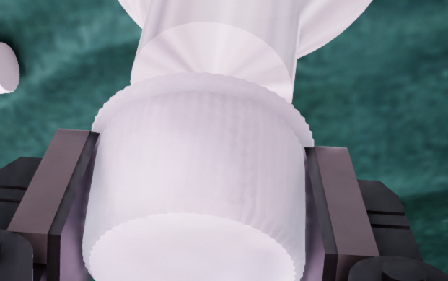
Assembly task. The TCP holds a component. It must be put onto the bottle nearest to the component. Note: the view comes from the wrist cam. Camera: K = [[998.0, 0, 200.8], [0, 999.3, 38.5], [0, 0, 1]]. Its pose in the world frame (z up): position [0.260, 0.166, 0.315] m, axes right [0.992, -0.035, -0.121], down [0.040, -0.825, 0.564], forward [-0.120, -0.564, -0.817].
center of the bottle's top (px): (210, 91)
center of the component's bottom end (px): (202, 146)
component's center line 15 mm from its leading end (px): (195, 228)
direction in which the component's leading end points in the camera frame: [0.07, -0.72, 0.69]
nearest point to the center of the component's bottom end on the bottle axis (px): (204, 123)
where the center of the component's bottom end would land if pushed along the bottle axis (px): (208, 113)
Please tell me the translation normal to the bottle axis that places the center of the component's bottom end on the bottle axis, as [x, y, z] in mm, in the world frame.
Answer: [0.6, 4.6, 0.0]
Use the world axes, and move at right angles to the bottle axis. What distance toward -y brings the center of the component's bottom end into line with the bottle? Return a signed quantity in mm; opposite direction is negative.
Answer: -4.6
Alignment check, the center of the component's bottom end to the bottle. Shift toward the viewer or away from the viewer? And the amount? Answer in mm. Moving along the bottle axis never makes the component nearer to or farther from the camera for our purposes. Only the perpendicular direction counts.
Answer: 4.6 mm toward
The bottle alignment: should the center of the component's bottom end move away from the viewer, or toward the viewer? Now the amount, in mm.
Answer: 4.6 mm toward
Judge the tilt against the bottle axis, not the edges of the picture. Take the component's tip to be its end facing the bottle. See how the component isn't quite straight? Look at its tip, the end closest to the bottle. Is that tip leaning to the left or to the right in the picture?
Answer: Left
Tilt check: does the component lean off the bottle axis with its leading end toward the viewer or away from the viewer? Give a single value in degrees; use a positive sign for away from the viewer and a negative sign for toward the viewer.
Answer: -11
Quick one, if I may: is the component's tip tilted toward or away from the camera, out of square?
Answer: Toward
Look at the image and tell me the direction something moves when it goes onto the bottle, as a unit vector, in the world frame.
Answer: [0.00, 0.00, -1.00]
